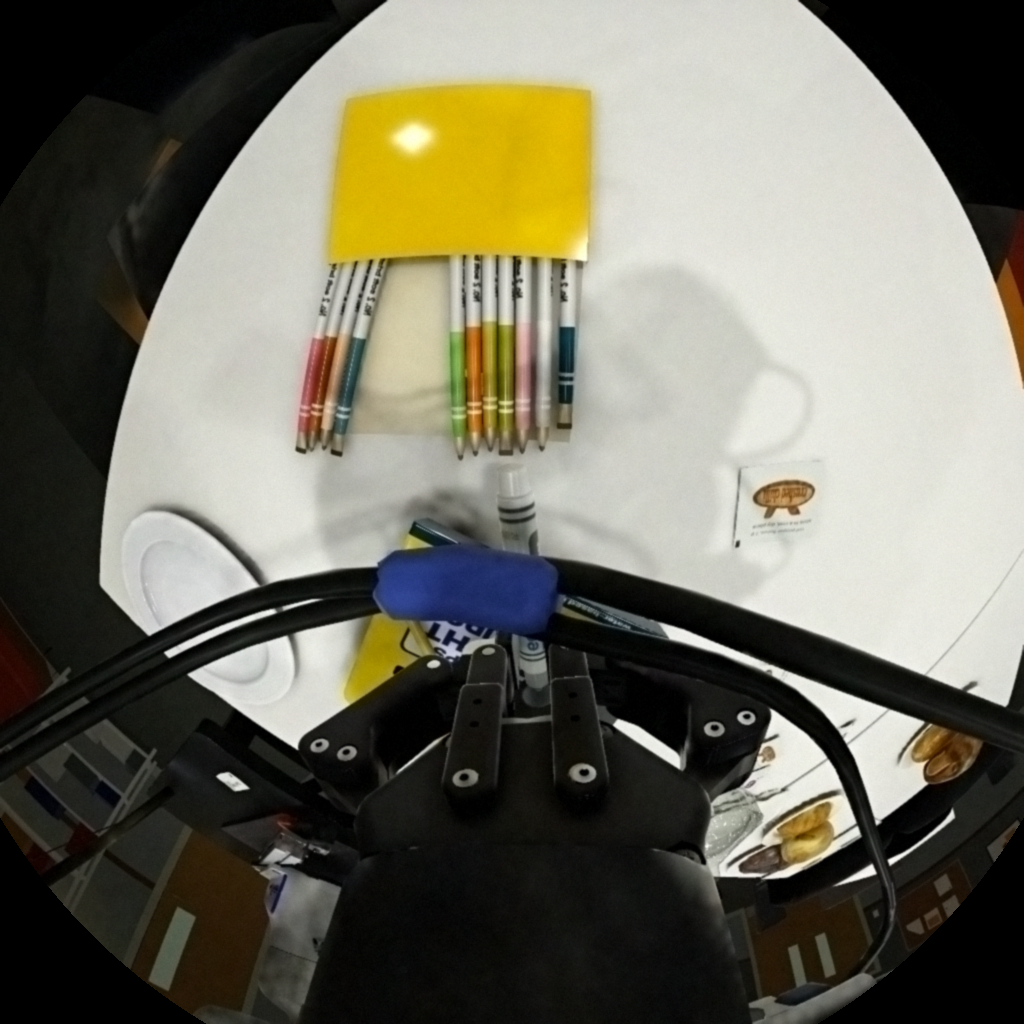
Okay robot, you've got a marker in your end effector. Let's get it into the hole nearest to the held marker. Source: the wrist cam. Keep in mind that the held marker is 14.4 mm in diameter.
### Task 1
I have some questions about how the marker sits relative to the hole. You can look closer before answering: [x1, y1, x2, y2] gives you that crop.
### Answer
[480, 610, 590, 720]
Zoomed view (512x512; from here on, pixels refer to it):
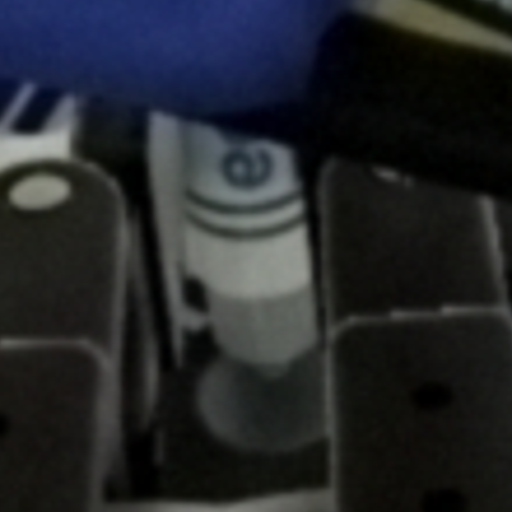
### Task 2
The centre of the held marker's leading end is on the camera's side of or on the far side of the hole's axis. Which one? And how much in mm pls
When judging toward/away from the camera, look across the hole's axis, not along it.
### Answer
Far side, 1 mm
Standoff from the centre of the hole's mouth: 1 mm
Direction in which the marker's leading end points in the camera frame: [0.12, 0.92, 0.38]
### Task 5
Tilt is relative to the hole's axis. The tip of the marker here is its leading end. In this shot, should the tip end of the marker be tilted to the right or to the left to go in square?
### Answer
It should be tilted to the right.
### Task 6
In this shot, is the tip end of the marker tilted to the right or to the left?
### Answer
It's tilted to the left.
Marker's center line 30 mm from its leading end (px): (248, 165)
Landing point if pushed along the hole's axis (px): (277, 381)
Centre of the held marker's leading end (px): (274, 373)
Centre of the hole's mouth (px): (278, 385)
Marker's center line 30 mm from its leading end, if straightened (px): (205, 174)
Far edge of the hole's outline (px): (259, 332)
